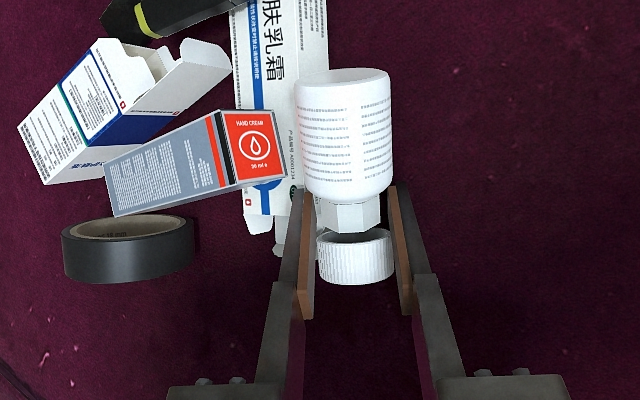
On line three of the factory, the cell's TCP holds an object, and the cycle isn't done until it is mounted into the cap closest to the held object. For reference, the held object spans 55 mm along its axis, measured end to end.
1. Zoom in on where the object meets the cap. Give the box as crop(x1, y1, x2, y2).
crop(250, 40, 480, 270)
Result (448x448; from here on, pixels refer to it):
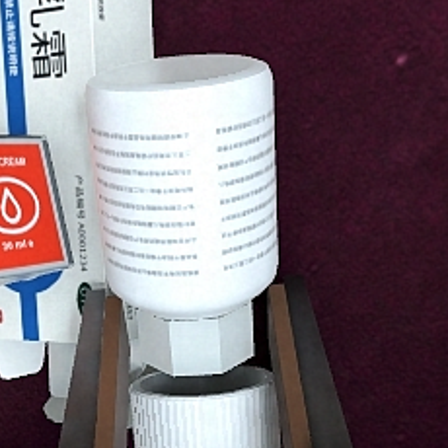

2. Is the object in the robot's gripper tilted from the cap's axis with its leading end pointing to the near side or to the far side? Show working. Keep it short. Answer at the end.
If it were straight, the object would be seen about 79° from end-on
It's seen about 62° from end-on
Its tail end leans 79 - 62 = 17° to the near side, so its leading end points to the far side
Answer: far side

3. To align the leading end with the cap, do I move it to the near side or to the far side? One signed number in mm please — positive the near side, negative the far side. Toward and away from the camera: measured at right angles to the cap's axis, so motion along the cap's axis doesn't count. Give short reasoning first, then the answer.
Leading end at (197, 347), cap at (202, 379)
Gap along the axis ≈ 5.7 mm
Pushed straight in, it lands at (199, 375)
Its miss has a component of 4.6 px to the far side
Scale that way ≈ 1.09 px/mm
Offset = 4.6 / 1.09 = 4.2 mm
Answer: 4.2

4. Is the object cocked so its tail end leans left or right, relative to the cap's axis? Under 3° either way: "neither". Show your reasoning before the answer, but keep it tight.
Leading end at (197, 347)
50 mm back along its center line: (178, 99)
If it were straight, that would be at (177, 96)
The difference has a component of 0.8 px right
At about 5.38 px/mm, that's 0.8 / 5.38 = 0.1 mm
Its tail end leans asin(0.1 / 50) = 0° that way
Answer: neither

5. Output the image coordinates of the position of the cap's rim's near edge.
(203, 395)

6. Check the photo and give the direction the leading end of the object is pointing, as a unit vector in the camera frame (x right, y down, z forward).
[0.10, 0.90, 0.42]

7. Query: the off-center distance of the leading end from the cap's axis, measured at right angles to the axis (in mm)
4.3 mm
